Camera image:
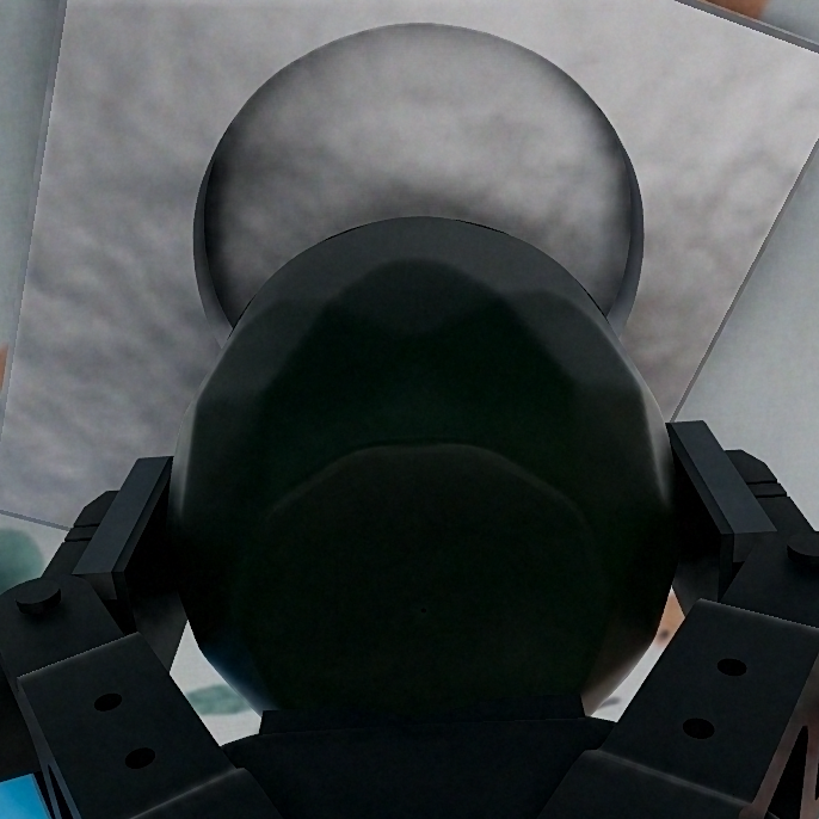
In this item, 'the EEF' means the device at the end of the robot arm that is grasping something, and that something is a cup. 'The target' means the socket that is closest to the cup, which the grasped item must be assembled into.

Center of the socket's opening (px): (418, 264)
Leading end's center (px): (421, 432)
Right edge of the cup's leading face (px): (635, 425)
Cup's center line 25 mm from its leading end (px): (421, 481)
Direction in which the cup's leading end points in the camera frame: [0.03, -0.32, 0.95]
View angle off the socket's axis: 19.9 degrees
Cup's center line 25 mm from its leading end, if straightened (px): (423, 507)
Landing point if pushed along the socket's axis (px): (420, 407)
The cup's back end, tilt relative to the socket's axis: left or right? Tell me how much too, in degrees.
0.5 degrees left
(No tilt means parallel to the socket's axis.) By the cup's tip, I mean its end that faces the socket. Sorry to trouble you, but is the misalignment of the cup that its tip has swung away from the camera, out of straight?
Yes
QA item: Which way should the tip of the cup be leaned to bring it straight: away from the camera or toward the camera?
The tip should be leaned 10.8° toward the camera.
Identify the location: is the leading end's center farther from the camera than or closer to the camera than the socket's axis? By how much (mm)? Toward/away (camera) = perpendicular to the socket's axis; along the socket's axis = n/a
29.0 mm farther
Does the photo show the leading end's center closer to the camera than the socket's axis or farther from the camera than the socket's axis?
Farther
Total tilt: 10.8 degrees
